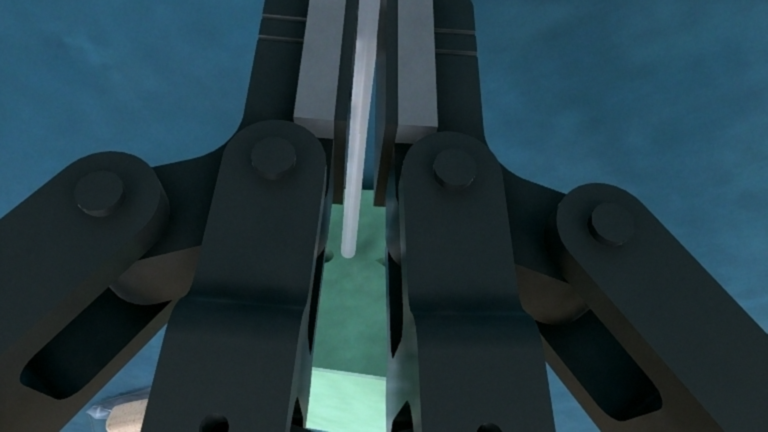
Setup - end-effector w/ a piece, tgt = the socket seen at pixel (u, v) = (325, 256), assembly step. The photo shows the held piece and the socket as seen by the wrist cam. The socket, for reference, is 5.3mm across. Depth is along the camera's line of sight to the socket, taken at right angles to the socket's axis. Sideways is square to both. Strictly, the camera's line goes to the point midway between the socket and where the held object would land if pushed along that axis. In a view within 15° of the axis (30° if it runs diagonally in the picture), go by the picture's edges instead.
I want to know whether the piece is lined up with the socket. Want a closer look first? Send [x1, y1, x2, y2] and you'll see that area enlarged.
[290, 170, 420, 300]
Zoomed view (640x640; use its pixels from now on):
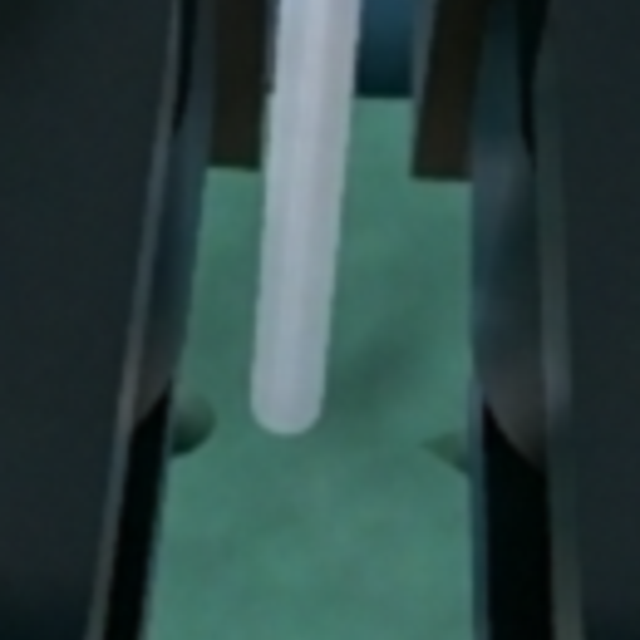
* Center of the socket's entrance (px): x=175, y=423
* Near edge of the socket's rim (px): x=187, y=453
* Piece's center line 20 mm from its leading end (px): x=300, y=240
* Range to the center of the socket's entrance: 18.8 cm
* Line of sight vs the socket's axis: 39.4 deg
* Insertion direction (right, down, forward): [0.17, 0.63, 0.75]
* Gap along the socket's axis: 3.7 mm
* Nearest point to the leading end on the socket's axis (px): x=161, y=390
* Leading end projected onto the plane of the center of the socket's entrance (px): x=298, y=441
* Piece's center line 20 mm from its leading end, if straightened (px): x=209, y=203
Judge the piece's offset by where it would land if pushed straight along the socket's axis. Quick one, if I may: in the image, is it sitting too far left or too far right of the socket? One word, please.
right
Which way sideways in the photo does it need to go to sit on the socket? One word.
left
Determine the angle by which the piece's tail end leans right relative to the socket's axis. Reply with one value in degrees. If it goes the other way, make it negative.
+11.4
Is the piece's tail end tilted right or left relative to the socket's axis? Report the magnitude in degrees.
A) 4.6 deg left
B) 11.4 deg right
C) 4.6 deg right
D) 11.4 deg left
B
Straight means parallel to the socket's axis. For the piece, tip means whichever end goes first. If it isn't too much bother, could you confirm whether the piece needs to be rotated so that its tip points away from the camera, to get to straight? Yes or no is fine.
No
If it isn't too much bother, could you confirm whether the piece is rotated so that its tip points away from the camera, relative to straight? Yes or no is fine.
Yes
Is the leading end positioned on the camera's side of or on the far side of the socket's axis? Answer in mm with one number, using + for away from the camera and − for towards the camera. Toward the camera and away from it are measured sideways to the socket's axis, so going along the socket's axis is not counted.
-5.2
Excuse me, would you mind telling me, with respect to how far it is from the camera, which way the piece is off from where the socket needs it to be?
Too near the camera
